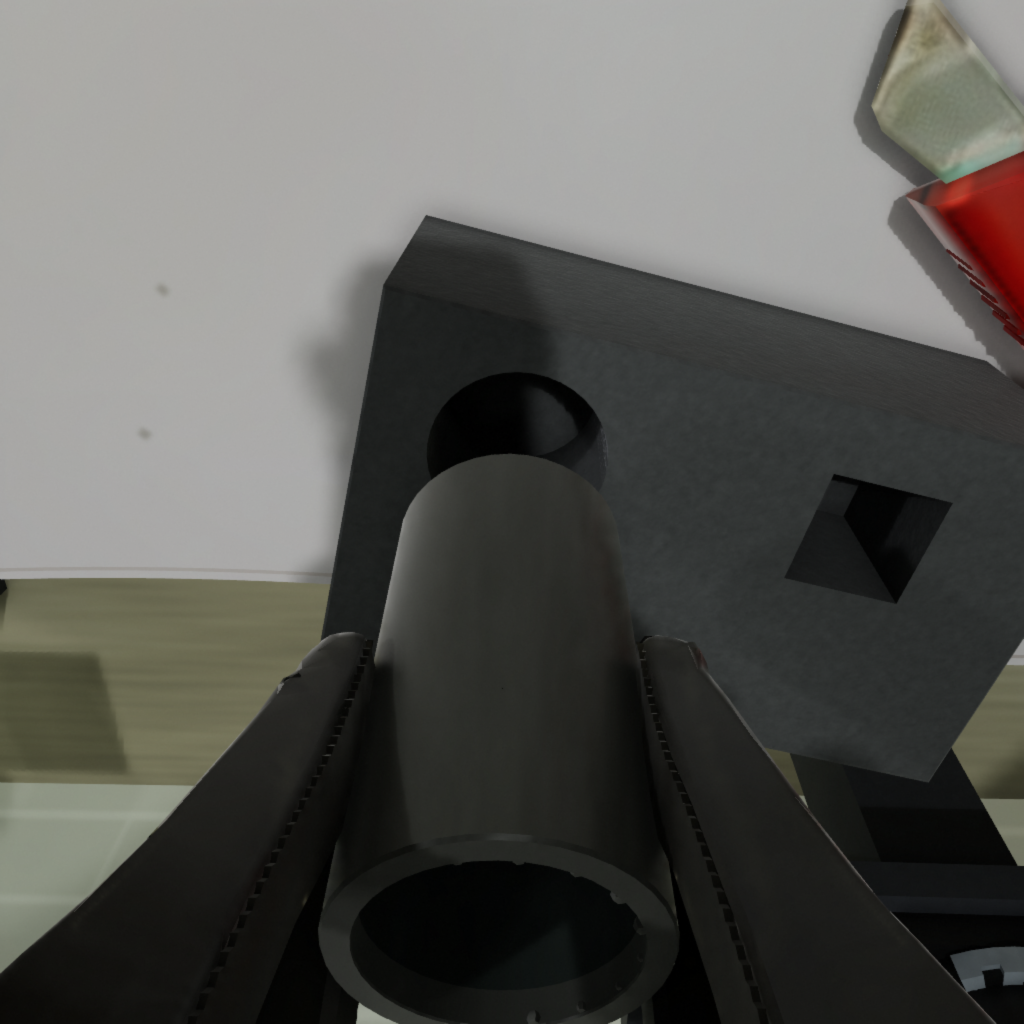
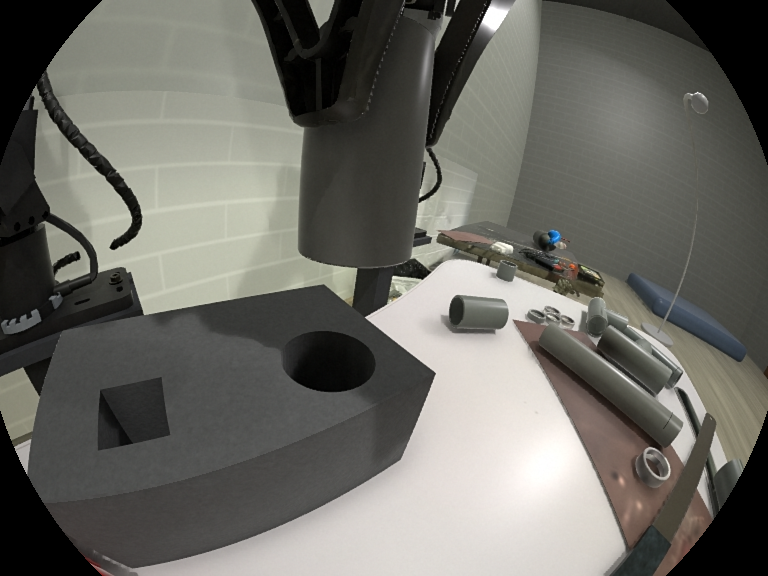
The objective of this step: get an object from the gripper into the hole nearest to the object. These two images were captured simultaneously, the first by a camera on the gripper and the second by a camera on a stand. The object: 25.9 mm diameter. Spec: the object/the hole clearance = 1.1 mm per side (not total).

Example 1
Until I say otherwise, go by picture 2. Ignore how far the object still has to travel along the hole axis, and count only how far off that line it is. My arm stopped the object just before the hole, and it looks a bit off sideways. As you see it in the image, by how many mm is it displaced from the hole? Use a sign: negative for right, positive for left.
-3.6 mm

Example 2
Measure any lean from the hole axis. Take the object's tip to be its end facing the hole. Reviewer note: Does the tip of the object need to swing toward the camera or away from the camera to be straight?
The tip needs to swing 2° away from the camera.

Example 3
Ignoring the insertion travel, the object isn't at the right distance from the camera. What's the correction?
Move it farther from the camera.

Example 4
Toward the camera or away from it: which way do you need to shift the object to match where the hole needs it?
Away

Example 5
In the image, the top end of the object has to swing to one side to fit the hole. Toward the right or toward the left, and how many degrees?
Toward the right, 4°

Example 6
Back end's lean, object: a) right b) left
b

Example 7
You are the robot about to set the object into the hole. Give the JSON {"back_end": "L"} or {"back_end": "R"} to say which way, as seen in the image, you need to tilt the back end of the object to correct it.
{"back_end": "R"}
